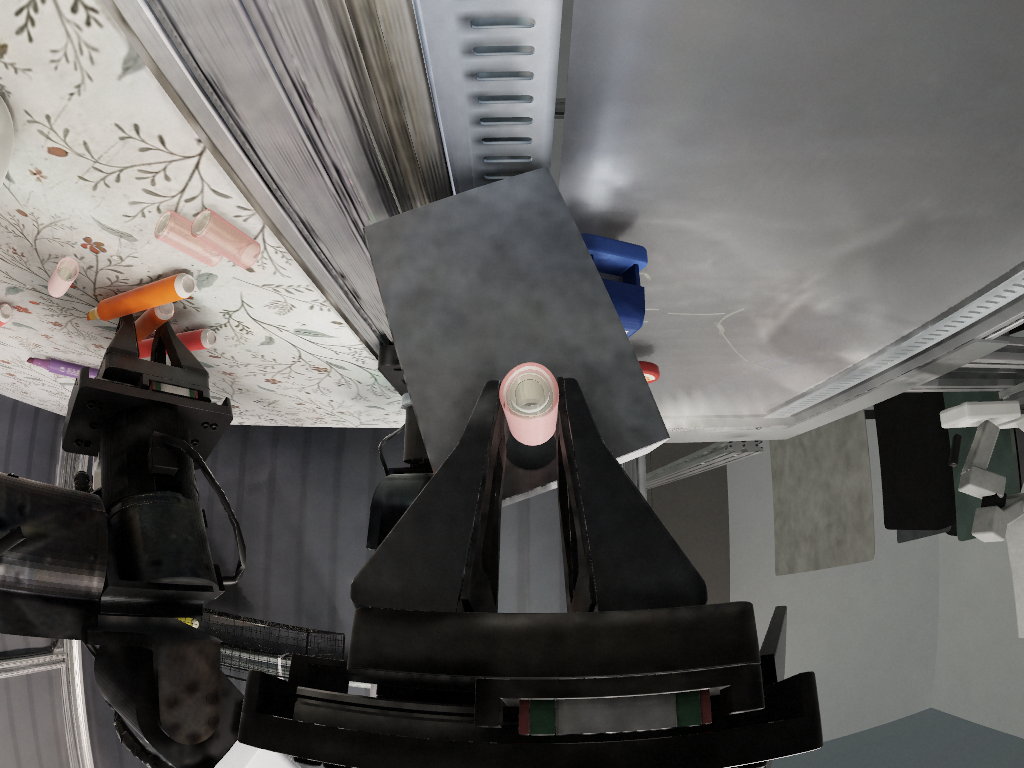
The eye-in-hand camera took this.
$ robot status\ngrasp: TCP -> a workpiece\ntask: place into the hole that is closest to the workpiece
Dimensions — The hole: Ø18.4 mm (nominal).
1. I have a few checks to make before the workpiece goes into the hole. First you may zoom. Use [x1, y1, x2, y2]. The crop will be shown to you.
[430, 350, 570, 490]
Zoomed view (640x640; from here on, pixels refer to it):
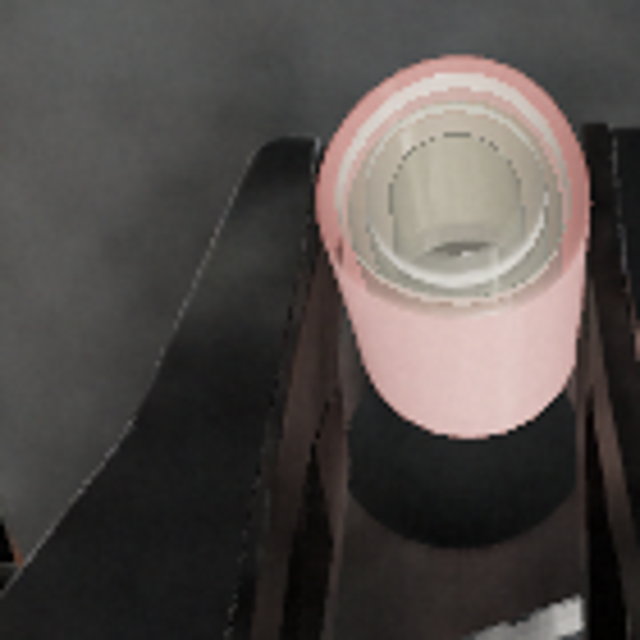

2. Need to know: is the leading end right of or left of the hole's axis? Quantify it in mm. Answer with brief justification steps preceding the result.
Leading end at (469, 328), hole at (460, 414)
Gap along the axis ≈ 1.6 mm
Pushed straight in, it lands at (469, 332)
Its miss has a component of 10.1 px right
Scale that way ≈ 14.72 px/mm
Offset = 10.1 / 14.72 = 0.7 mm
=> right, 0.7 mm

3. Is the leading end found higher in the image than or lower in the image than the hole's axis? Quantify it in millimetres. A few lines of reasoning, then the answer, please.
Leading end at (469, 328), hole at (460, 414)
Gap along the axis ≈ 1.6 mm
Pushed straight in, it lands at (469, 332)
Its miss has a component of 81.1 px up in the image
Scale that way ≈ 14.48 px/mm
Offset = 81.1 / 14.48 = 5.6 mm
=> higher, 5.6 mm

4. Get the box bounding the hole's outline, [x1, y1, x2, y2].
[325, 282, 595, 548]

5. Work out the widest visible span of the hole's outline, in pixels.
272 px

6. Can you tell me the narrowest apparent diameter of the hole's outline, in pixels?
266 px

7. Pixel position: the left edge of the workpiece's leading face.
(358, 329)

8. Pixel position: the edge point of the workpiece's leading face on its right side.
(580, 326)

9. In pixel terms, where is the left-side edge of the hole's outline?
(324, 415)

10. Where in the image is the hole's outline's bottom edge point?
(461, 549)

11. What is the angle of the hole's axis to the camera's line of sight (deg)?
9 deg

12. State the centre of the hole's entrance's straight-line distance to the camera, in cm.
16.5 cm

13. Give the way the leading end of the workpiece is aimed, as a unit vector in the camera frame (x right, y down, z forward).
[0.06, 0.28, 0.96]

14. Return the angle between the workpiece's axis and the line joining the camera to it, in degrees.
13 deg

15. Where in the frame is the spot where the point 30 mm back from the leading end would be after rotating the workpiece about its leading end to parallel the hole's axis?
(463, 224)
